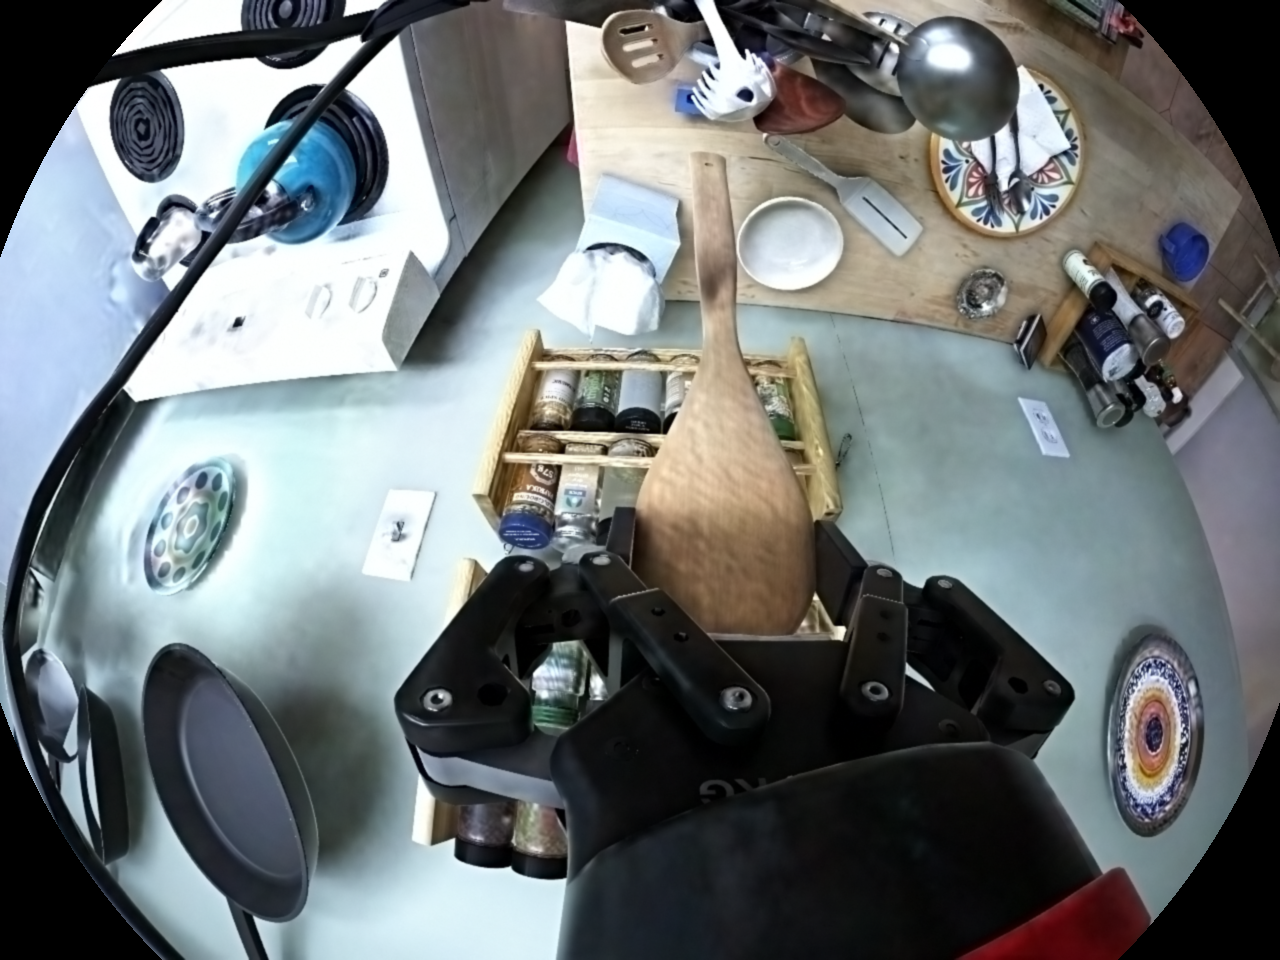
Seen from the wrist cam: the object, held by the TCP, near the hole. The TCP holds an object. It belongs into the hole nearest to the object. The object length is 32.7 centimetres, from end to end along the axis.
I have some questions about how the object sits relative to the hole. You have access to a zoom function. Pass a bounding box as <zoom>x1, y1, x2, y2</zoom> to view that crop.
<zoom>620, 70, 770, 220</zoom>
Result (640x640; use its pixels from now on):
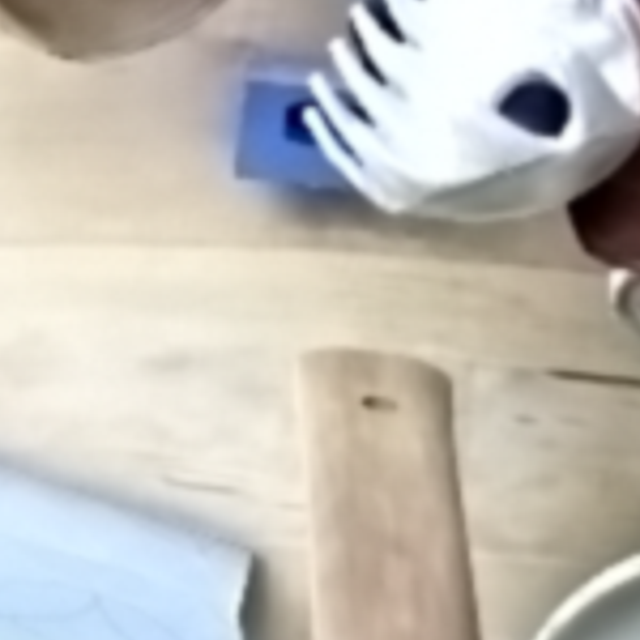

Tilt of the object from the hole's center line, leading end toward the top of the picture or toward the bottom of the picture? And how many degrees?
Up, 7°

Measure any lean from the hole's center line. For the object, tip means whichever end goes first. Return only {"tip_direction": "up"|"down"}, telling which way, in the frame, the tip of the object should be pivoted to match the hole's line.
{"tip_direction": "down"}

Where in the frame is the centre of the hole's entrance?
(344, 128)

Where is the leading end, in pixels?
(371, 369)

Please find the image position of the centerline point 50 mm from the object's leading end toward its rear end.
(382, 499)

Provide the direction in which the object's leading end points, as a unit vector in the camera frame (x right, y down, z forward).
[0.07, -0.90, 0.43]

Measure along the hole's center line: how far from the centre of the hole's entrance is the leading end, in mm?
Can't tell exactly when looking along the axis: about 183 to 242 mm. A look from the side would settle it.

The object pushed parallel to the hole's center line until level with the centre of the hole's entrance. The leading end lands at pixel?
(331, 135)
